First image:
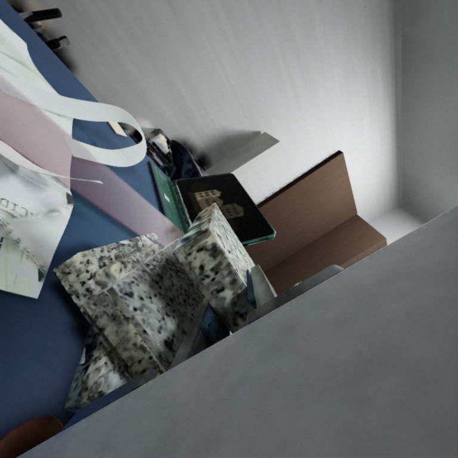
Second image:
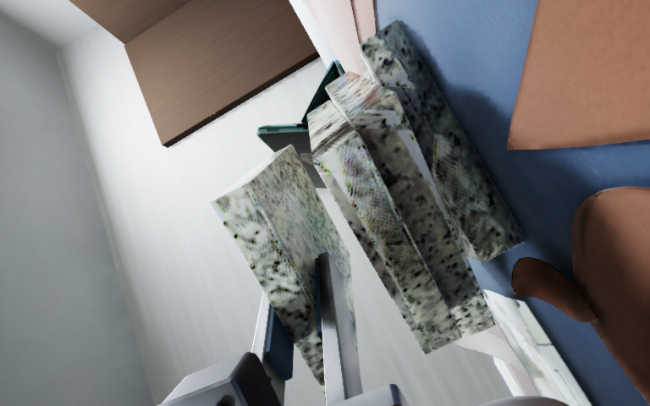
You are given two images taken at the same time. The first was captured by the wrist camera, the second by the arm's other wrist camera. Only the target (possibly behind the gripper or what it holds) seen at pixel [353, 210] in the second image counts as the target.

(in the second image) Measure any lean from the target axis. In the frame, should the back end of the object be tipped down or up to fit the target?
down
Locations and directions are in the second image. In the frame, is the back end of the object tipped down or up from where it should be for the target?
up
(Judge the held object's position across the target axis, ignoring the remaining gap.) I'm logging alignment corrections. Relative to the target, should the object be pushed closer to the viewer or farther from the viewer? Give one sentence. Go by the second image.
It should be pushed closer to the viewer.
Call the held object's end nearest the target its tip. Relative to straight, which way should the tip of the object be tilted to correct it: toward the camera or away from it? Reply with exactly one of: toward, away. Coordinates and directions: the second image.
away
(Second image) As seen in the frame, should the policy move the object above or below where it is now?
Above
